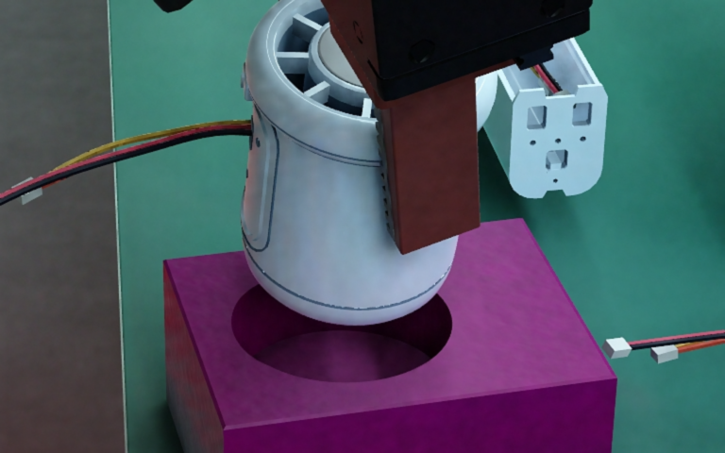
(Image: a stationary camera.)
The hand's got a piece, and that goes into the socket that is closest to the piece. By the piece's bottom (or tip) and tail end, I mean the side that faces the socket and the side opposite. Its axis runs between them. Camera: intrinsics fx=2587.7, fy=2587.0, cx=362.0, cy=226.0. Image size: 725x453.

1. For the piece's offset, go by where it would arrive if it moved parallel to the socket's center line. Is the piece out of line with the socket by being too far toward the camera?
No
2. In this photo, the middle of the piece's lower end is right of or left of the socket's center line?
right
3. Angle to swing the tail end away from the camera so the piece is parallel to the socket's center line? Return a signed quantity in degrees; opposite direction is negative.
+12.2
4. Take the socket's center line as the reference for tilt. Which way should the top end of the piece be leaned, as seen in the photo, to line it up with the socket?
Left
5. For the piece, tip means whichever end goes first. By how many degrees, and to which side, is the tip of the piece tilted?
5.0° to the left
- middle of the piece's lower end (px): (346, 256)
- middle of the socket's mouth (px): (341, 320)
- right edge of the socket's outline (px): (452, 322)
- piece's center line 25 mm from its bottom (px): (356, 179)
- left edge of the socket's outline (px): (231, 318)
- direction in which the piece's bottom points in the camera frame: [-0.10, 0.72, 0.68]
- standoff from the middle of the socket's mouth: 12.6 mm
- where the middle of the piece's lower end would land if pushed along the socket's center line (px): (345, 301)
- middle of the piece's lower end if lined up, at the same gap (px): (342, 275)
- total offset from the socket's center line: 8.6 mm
